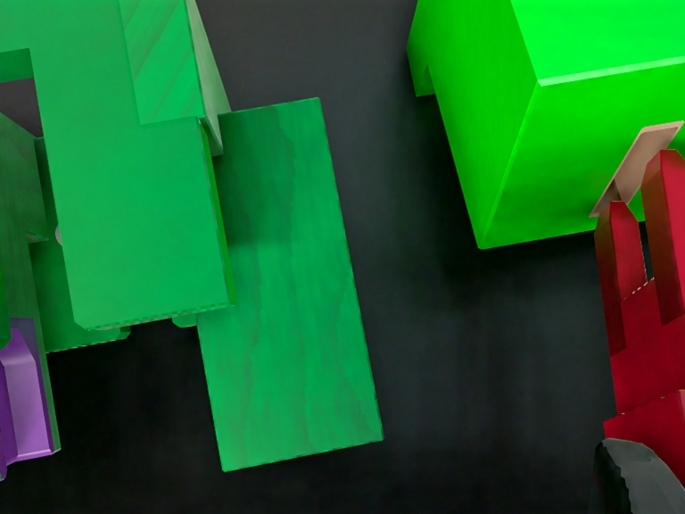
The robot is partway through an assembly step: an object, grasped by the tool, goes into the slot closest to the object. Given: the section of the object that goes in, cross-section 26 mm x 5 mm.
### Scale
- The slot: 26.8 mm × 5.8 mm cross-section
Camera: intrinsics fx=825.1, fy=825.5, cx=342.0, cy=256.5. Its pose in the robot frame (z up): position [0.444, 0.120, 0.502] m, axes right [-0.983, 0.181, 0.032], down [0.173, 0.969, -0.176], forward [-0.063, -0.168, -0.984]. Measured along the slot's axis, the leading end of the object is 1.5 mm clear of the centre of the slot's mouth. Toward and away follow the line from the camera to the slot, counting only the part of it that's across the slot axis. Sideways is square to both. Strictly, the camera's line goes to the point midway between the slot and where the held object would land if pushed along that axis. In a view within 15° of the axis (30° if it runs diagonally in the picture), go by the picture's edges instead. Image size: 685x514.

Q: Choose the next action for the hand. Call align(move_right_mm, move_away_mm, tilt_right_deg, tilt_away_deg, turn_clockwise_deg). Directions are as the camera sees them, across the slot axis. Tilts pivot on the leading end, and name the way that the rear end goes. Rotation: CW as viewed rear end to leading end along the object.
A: align(0.0, -0.2, 10, 1, -5)
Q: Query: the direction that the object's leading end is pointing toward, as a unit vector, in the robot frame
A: [-0.17, -0.97, -0.17]
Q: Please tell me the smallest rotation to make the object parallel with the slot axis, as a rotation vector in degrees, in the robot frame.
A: [3, -2, 9]
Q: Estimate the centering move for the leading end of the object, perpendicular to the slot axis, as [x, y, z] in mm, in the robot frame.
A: [0.1, 0.0, 0.2]
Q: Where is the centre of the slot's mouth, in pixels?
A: [631, 174]
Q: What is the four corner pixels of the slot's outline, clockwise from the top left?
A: [641, 132], [679, 126], [623, 208], [592, 213]
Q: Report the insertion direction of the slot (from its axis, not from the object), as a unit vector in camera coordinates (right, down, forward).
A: [-0.18, -0.90, 0.39]
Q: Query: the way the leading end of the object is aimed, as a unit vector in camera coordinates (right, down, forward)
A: [-0.02, -0.94, 0.34]
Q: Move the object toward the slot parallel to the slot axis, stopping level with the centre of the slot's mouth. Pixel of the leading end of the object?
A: [632, 174]
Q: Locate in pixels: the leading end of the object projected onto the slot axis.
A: [634, 182]
